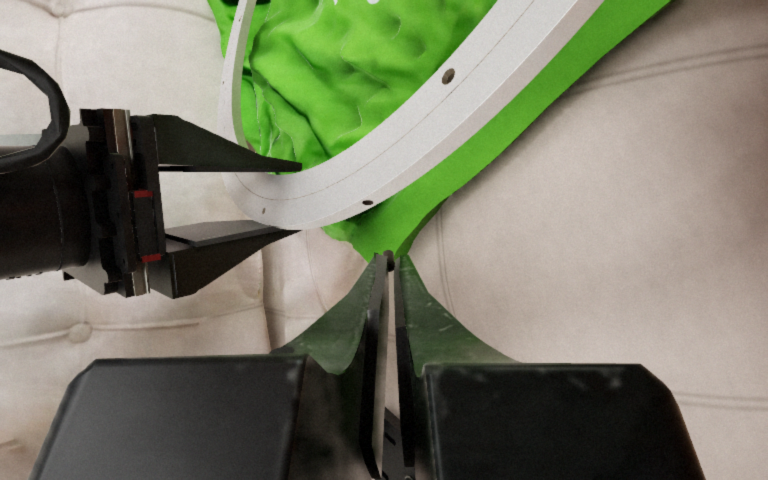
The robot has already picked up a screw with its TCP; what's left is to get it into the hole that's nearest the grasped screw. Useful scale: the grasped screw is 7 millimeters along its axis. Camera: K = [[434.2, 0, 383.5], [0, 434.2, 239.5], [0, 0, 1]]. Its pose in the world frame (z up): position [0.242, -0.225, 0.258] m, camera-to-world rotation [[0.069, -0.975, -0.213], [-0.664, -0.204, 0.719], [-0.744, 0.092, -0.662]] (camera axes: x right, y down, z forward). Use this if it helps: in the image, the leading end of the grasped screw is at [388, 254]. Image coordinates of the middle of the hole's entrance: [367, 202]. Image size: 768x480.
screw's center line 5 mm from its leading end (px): [388, 263]
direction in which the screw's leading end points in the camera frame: [-0.04, -0.67, 0.74]
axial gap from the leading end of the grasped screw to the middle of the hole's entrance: 22.7 mm
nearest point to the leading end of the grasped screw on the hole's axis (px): [367, 257]
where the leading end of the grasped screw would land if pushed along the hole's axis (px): [387, 198]
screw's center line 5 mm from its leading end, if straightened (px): [388, 267]

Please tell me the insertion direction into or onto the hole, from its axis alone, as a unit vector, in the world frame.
[0.83, 0.46, -0.32]

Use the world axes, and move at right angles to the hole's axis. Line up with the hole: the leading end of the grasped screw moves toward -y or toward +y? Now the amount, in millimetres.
7.1 mm +y

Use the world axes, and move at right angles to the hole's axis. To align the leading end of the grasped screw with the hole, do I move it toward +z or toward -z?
+z

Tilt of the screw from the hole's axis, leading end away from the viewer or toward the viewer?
away

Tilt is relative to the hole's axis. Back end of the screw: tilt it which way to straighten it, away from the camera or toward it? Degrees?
Away from the camera, 26°

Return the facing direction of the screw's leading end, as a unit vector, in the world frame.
[0.50, 0.69, -0.52]

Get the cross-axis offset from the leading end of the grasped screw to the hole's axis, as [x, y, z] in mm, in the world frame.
[-2.6, 7.1, 3.6]

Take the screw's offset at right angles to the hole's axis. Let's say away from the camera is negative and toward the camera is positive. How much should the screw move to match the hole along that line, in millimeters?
-3.6 mm

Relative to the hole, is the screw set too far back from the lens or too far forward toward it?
Too far forward toward the lens, 3.6 mm.
